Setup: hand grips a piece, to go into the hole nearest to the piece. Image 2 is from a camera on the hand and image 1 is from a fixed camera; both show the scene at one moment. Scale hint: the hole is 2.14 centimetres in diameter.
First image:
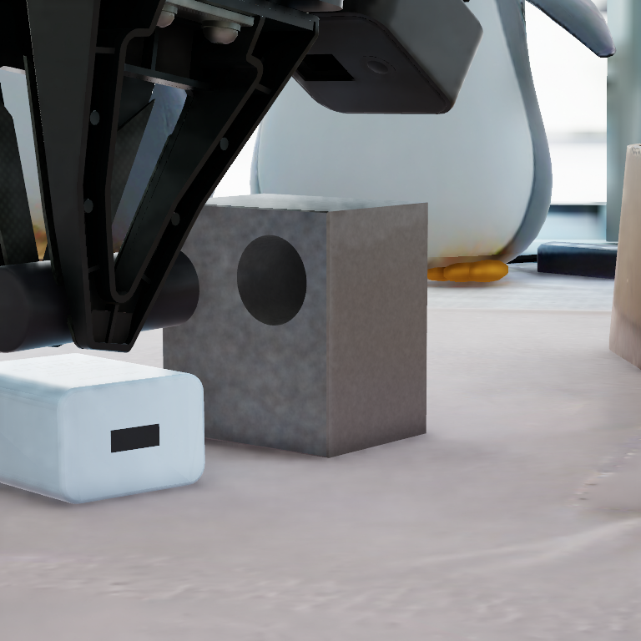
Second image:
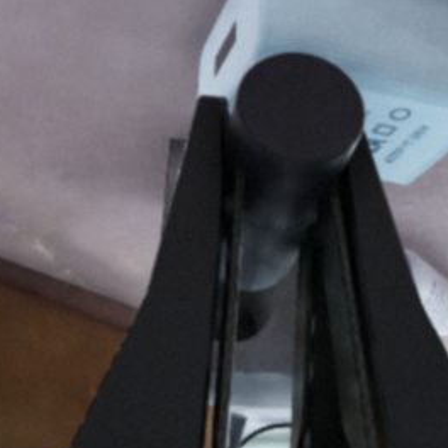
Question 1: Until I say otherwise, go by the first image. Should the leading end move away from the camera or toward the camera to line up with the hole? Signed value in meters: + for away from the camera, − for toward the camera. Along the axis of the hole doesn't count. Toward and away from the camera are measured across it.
0.0006
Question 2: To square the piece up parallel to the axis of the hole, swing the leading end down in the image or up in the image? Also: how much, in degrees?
Down, 0.3 deg
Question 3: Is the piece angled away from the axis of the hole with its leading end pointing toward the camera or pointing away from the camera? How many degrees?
Toward, 0.7 deg
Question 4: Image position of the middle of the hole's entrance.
[271, 280]
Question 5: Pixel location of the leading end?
[172, 286]
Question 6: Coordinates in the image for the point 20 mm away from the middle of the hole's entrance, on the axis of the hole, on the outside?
[215, 287]
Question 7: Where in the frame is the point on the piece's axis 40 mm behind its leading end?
[38, 304]
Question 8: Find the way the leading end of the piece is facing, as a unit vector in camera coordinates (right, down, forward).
[0.63, -0.11, 0.77]
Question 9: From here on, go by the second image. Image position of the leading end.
[247, 247]
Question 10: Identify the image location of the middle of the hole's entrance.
[229, 296]
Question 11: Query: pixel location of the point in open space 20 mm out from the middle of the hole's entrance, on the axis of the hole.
[240, 265]
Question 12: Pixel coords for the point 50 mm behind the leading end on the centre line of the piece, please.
[301, 106]
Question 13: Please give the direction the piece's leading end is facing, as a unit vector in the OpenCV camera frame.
[-0.19, 0.49, 0.85]
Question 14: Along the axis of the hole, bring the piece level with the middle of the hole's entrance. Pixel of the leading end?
[227, 303]
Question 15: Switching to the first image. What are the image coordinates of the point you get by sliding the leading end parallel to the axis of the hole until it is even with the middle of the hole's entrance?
[272, 273]
